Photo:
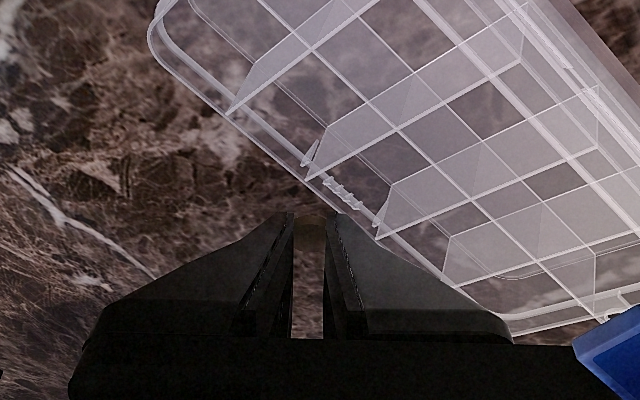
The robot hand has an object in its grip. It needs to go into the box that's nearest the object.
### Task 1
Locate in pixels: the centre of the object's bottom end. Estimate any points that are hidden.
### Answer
(310, 224)
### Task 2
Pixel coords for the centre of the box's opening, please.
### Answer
(384, 190)
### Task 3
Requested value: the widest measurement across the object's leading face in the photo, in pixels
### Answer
47 px
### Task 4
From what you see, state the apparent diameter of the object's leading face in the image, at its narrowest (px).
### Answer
28 px
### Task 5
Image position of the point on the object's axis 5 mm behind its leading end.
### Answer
(310, 241)
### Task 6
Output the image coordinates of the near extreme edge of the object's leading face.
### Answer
(314, 210)
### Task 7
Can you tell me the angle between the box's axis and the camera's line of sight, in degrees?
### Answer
49 deg
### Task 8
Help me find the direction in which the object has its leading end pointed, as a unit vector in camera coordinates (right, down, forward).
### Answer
[0.02, -0.78, 0.62]
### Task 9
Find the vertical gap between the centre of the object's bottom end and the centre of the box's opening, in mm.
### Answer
3.3 mm
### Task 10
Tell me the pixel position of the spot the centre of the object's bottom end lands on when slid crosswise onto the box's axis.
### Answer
(381, 200)
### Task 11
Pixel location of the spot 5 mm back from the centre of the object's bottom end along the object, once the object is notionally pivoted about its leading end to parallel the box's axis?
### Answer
(305, 240)
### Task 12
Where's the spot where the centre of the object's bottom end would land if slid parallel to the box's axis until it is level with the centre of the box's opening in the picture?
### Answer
(314, 214)
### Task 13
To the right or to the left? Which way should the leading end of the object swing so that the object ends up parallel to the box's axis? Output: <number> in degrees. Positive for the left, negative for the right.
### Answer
-15
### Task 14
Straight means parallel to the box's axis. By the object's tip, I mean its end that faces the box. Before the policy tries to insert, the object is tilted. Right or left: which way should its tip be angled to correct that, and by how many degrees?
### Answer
Right, 15 degrees
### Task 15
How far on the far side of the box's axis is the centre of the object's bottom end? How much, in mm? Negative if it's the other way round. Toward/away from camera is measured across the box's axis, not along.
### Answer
17.9
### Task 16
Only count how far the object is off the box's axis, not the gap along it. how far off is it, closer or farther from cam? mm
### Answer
farther, 17.9 mm
